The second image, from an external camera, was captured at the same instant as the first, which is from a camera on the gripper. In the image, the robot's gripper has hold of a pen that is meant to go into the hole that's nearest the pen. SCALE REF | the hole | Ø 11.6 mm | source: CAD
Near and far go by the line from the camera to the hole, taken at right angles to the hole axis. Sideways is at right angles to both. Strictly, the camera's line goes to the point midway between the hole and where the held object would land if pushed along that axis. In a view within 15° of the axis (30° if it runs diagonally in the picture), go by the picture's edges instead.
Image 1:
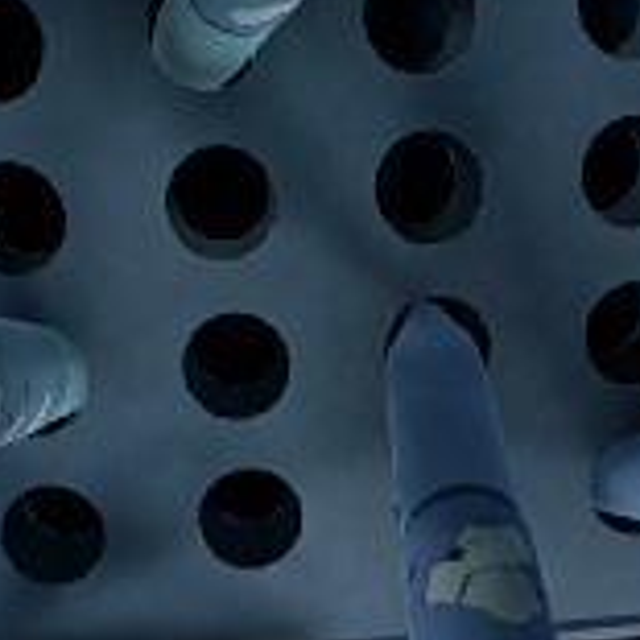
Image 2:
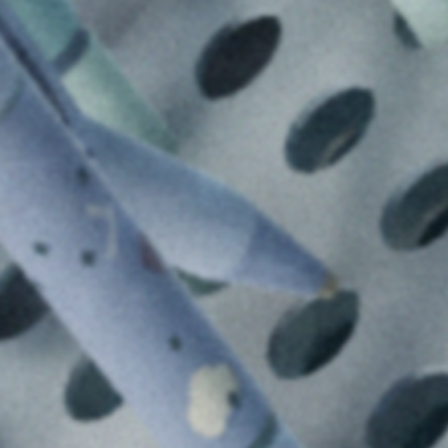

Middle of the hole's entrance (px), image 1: (438, 350)
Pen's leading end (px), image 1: (423, 309)
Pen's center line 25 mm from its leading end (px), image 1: (441, 409)
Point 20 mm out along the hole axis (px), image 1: (458, 381)
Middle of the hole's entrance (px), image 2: (313, 331)
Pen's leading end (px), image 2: (333, 287)
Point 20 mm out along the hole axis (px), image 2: (187, 219)
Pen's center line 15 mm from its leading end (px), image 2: (215, 232)
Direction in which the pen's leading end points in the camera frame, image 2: [0.78, 0.37, 0.51]
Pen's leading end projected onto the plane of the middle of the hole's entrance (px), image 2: (338, 291)
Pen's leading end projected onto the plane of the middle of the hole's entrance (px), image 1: (422, 308)

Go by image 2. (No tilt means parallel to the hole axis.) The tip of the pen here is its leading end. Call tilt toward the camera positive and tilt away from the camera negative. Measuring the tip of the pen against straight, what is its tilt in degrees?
+1.7°

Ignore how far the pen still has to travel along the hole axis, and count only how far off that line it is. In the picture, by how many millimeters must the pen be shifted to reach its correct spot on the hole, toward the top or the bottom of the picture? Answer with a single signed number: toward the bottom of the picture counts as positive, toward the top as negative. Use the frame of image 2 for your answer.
+4.6 mm

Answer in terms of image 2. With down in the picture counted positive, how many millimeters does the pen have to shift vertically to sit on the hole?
4.6 mm

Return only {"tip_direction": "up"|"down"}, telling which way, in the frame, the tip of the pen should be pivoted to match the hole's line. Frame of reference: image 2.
{"tip_direction": "down"}

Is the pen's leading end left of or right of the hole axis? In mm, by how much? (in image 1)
1.7 mm left

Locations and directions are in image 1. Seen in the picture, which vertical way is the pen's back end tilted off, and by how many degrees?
Down, 14.5°

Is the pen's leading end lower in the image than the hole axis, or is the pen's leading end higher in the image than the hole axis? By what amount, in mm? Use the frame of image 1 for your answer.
4.5 mm higher

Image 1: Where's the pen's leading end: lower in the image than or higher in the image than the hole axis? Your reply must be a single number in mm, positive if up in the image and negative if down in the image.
4.5
